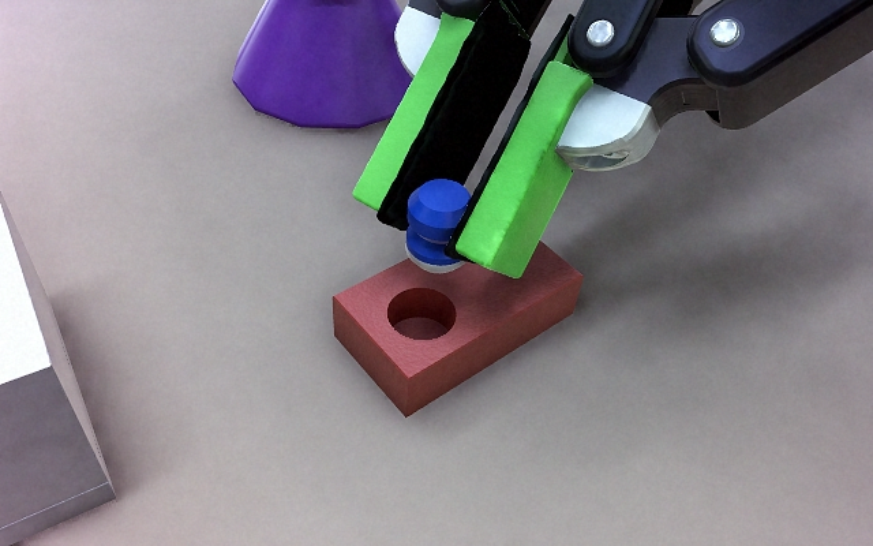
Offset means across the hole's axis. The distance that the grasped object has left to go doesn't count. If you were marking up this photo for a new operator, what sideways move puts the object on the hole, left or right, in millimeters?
Left, 2.2 mm
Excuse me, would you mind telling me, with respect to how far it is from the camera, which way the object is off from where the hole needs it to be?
Too far from the camera
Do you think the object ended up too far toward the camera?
No
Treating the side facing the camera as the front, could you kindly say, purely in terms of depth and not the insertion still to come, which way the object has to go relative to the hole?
Toward the front
